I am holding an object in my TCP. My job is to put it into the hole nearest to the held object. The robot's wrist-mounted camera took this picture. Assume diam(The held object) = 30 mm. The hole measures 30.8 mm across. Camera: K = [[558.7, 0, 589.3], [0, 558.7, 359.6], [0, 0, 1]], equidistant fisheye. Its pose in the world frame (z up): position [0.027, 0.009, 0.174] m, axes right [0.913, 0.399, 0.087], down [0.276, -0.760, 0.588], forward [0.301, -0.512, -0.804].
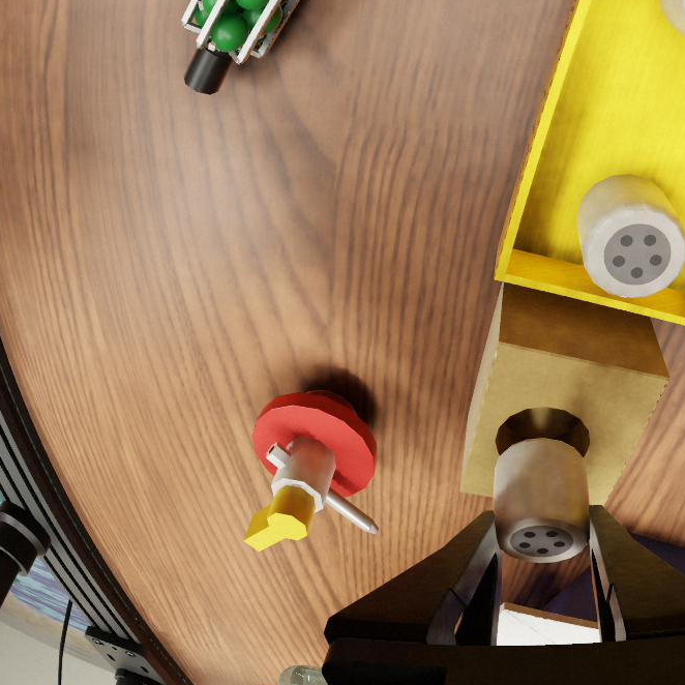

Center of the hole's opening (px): [542, 442]
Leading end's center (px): [541, 464]
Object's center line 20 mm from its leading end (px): [541, 514]
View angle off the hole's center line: 44°
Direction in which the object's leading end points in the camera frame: [-0.06, -0.65, 0.75]
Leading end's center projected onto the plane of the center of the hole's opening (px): [541, 458]
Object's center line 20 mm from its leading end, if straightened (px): [543, 511]
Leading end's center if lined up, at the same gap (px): [543, 449]

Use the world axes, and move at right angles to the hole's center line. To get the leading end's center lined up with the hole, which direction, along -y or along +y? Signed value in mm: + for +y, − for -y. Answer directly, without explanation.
+7.0

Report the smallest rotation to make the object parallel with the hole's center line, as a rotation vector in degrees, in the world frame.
[-5, 0, 0]

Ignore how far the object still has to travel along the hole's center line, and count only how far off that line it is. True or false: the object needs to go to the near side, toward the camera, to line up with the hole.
True

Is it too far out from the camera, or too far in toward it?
Too far out from the camera, 7.2 mm.

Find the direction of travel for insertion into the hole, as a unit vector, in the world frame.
[0.00, 0.00, -1.00]

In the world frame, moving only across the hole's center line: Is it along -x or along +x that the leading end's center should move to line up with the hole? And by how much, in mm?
2.0 mm -x

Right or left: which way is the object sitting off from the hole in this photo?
left

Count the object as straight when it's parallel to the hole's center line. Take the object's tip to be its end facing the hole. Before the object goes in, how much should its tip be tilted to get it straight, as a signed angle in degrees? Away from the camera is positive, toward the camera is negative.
+5°

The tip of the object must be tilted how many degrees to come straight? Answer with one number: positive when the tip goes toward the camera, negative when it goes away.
-5°

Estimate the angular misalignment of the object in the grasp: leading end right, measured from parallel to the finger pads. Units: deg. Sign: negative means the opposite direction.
0

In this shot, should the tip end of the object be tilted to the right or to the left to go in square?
It should be tilted to the left.

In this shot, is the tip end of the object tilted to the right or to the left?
It's tilted to the right.
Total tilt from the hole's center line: 5°
